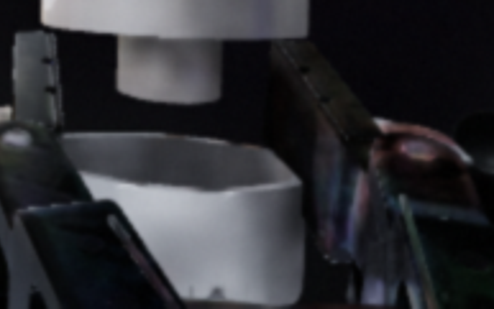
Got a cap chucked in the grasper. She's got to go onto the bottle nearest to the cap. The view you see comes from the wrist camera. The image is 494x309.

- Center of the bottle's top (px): (168, 92)
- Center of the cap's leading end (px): (168, 157)
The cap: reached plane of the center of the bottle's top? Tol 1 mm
No
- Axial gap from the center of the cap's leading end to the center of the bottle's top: 11.2 mm
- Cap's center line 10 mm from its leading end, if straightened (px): (167, 215)
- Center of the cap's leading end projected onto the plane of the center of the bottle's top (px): (170, 93)
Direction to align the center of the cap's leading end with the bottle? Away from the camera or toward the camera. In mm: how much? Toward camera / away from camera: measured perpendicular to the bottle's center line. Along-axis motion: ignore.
Unclear from this view: somewhere between 4.0 mm toward and 7.0 mm away. I'd look again from closer, or from another side.
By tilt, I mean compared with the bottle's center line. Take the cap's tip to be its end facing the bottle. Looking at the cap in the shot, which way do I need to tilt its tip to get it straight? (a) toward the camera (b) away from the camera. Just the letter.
b
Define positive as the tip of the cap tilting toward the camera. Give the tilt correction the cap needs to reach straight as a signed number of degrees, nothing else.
-3
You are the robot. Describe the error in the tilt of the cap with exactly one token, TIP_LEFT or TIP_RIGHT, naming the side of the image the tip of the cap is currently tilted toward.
TIP_RIGHT
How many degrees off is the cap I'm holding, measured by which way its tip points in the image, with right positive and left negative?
2°
